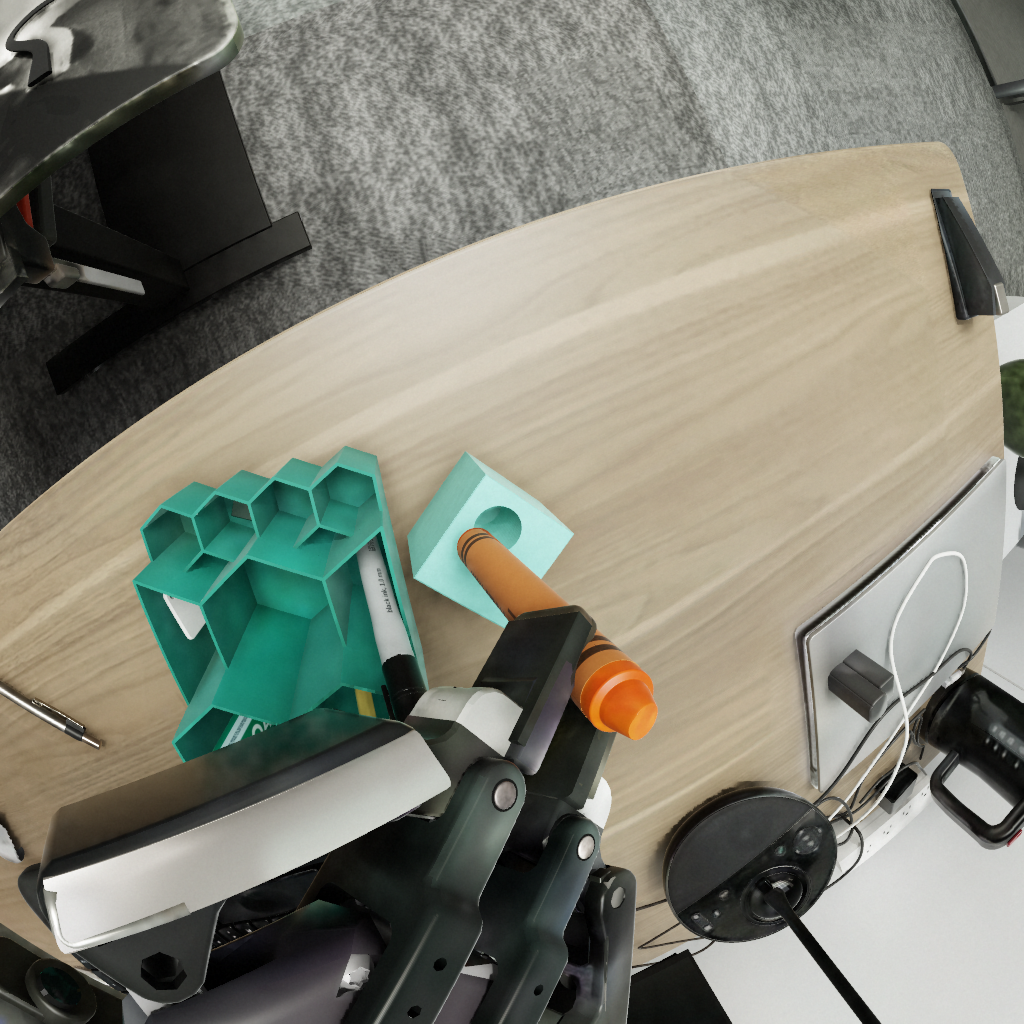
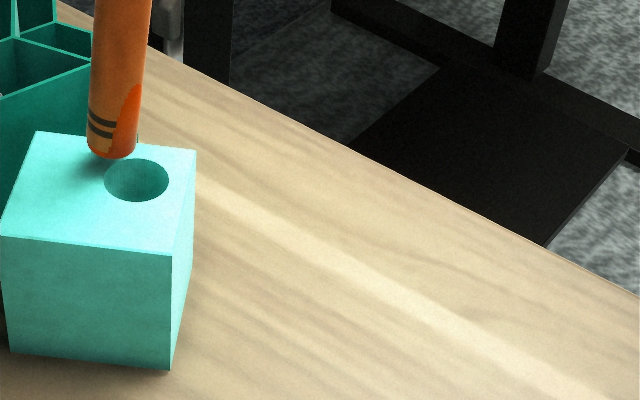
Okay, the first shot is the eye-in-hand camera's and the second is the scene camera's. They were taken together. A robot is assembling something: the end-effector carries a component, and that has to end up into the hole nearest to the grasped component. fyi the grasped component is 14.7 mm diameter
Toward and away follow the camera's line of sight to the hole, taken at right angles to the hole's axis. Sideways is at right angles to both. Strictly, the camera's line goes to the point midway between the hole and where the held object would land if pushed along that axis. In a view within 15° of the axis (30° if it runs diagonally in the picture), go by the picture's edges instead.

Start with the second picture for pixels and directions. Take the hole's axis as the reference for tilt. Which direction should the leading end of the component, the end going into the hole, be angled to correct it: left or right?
right
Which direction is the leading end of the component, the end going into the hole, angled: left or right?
left
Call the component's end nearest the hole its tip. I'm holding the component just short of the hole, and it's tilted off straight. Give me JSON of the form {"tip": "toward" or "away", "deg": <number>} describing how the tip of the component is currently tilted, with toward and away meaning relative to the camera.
{"tip": "away", "deg": 3.7}
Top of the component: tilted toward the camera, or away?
Toward
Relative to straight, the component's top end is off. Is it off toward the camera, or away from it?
toward
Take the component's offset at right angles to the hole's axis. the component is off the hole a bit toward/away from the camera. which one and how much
away, 8.0 mm
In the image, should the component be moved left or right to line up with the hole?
Right
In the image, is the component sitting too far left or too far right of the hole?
Left
